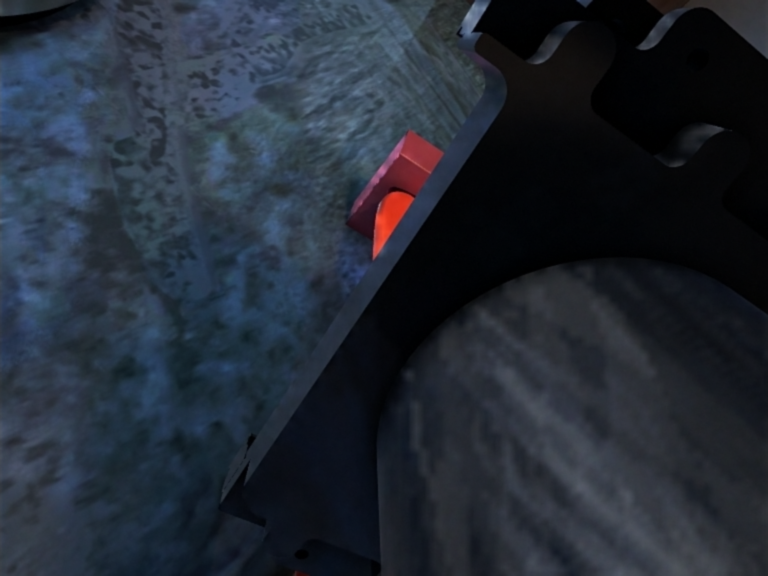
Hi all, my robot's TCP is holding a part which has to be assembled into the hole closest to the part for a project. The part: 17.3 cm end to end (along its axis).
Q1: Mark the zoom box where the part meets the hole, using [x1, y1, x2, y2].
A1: [360, 150, 460, 250]
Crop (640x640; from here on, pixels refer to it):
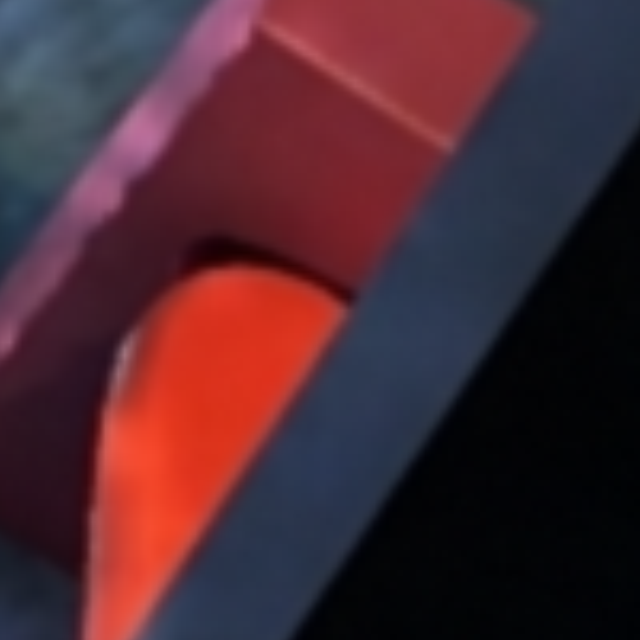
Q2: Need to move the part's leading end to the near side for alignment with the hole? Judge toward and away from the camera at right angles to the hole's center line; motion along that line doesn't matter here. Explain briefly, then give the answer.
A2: Leading end at (300,313), hole at (327,331)
Gap along the axis ≈ 1.2 mm
Pushed straight in, it lands at (304,302)
Its miss has a component of 20.4 px to the near side
Scale that way ≈ 11.26 px/mm
Offset = 20.4 / 11.26 = 1.8 mm
Final answer: No
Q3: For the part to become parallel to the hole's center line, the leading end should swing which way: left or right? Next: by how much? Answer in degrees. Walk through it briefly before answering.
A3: Leading end at (300,313)
10 mm back along its center line: (284,404)
If it were straight, that would be at (270,405)
The difference has a component of 13.4 px right
At about 14.92 px/mm, that's 13.4 / 14.92 = 0.9 mm
Its back end leans asin(0.9 / 10) = 5° that way, so its leading end points left
Final answer: Right, 5 deg
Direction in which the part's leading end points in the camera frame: [0.14, -0.73, 0.67]
